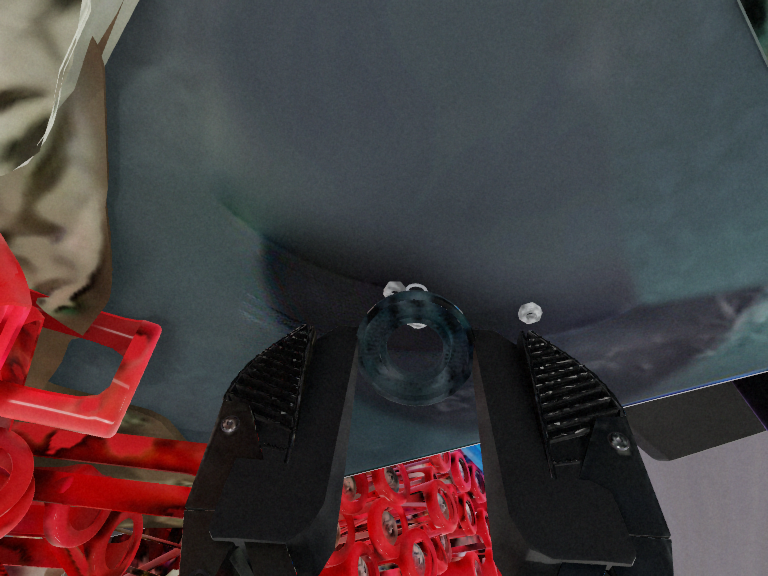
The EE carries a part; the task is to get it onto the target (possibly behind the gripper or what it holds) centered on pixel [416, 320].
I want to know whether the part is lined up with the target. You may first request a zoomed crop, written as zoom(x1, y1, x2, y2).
zoom(310, 270, 510, 470)
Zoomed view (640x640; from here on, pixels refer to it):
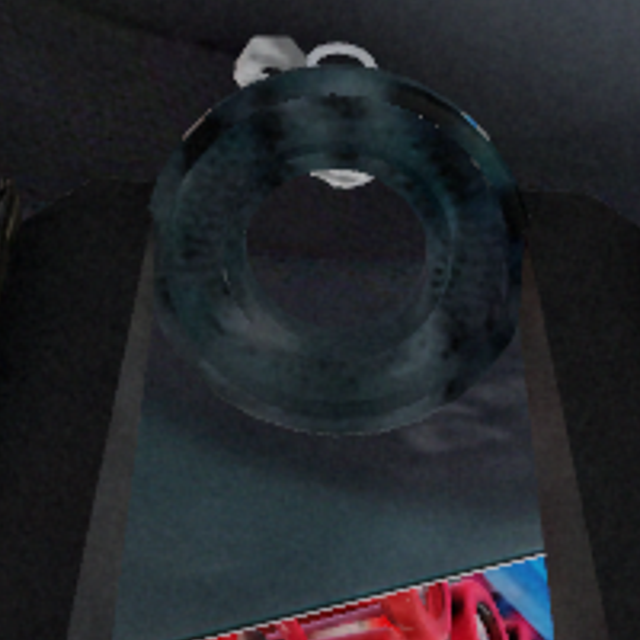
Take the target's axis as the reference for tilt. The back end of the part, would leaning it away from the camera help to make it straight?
Yes
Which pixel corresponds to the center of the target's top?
(339, 162)
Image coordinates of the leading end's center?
(335, 243)
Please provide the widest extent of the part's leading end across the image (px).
372 px
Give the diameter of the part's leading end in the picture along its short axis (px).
346 px
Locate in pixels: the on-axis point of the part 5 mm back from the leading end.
(335, 258)
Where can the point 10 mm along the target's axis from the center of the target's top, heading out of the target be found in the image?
(339, 215)
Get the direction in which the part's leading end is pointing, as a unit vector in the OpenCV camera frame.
[0.09, -0.23, 0.97]
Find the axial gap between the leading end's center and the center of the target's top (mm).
15.1 mm
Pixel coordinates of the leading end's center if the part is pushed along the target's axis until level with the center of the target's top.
(336, 160)
